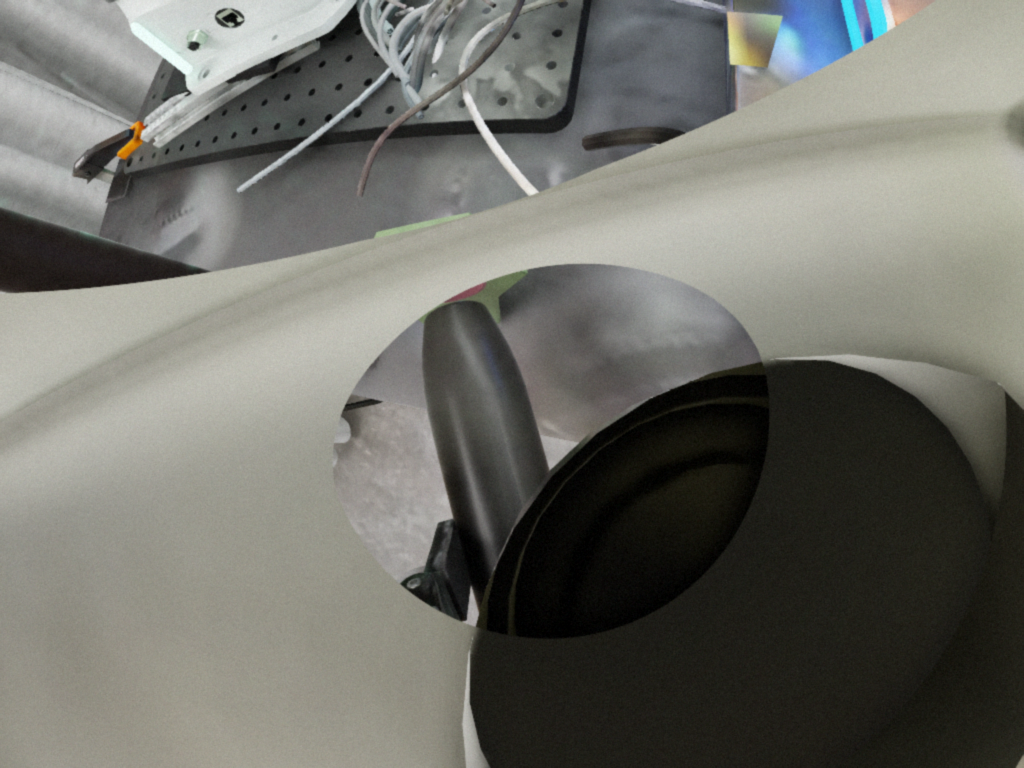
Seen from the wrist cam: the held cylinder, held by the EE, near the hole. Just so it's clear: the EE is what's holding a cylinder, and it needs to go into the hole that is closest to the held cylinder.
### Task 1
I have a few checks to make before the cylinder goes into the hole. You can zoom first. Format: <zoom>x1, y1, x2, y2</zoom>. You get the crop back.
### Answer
<zoom>240, 240, 640, 640</zoom>
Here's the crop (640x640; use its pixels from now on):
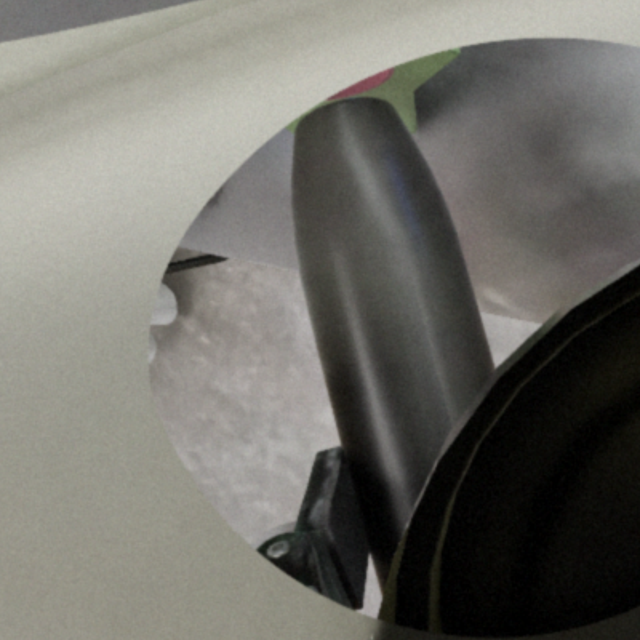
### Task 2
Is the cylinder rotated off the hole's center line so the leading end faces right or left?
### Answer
left
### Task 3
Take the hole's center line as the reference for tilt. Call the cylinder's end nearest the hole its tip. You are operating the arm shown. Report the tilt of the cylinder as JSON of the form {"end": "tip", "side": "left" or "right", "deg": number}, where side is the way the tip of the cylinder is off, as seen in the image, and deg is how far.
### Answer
{"end": "tip", "side": "left", "deg": 5}
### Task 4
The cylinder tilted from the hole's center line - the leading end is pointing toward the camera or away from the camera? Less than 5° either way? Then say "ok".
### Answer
ok
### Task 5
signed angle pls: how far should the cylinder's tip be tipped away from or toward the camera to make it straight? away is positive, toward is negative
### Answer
-4°
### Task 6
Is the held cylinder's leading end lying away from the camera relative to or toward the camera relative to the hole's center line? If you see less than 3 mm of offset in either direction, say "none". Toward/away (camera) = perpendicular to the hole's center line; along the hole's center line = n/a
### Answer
none
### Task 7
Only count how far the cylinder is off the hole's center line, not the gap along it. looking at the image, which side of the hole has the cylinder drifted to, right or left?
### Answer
right
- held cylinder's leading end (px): [343, 115]
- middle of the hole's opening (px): [325, 79]
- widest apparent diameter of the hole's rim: 128 px
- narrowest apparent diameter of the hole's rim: 42 px
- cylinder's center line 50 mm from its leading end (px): [393, 312]
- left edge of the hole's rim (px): [260, 89]
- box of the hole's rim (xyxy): [261, 55, 389, 101]
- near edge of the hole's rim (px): [321, 57]
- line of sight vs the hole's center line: 71°
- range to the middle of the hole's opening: 21.5 cm
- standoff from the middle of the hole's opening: 10.5 mm
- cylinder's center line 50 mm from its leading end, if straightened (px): [373, 317]
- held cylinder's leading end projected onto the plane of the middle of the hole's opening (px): [337, 75]
